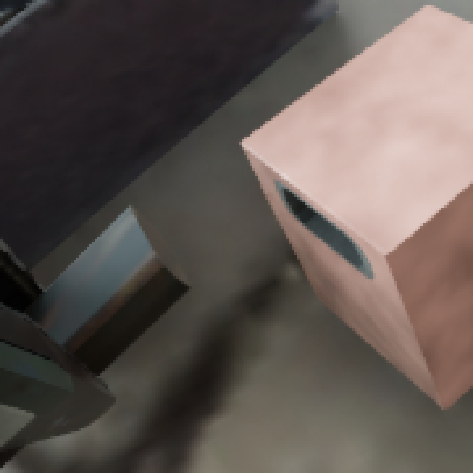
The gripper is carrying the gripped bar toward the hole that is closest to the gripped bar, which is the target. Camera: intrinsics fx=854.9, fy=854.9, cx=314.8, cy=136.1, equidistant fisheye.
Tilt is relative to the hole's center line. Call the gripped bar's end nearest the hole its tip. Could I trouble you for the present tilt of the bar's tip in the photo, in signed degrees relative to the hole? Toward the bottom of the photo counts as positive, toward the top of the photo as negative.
-6°

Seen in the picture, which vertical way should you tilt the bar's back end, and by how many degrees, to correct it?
Up, 6°

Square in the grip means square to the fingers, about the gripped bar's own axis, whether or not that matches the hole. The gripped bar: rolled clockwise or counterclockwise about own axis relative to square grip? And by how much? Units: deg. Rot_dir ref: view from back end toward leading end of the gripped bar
counterclockwise, 25°

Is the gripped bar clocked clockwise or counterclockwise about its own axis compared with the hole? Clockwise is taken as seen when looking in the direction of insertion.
counterclockwise

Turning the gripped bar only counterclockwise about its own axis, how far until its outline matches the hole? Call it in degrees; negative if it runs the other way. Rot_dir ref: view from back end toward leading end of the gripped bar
-6

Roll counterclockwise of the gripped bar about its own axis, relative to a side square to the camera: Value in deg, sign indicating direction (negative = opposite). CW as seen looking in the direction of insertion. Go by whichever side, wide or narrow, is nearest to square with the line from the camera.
-35

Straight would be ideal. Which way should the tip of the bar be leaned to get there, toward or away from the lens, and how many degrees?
Away from the lens, 14°

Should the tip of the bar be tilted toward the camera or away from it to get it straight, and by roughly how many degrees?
Away from the camera, 14°

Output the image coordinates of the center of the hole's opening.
(322, 228)

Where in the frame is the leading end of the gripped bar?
(159, 244)

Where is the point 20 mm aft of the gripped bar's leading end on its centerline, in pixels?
(71, 330)

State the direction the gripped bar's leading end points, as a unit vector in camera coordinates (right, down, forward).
[0.72, -0.69, 0.06]

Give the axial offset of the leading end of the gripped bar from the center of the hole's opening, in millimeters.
22 mm

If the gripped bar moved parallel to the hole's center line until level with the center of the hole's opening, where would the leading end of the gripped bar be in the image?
(268, 162)
